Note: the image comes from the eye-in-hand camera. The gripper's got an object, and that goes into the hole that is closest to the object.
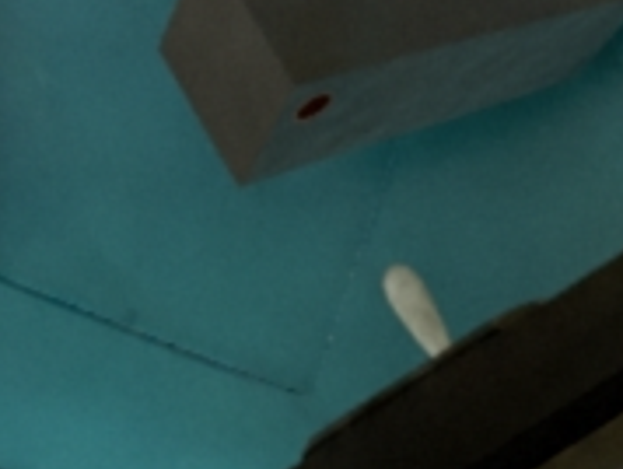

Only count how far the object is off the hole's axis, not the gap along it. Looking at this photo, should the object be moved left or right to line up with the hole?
It should be moved right.
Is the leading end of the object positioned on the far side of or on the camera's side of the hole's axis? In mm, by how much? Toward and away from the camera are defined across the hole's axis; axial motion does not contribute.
1.6 mm to the far side
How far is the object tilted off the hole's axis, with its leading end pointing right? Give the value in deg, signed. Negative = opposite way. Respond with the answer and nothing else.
2
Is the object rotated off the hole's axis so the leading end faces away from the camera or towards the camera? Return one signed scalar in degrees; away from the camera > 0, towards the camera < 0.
0
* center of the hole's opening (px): (313, 107)
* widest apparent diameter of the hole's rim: 42 px
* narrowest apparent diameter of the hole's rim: 16 px
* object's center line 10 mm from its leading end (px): (430, 332)
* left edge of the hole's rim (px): (295, 118)
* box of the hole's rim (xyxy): [295, 94, 331, 120]
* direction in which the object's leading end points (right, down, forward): [-0.53, -0.84, 0.15]
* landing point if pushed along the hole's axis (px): (299, 121)
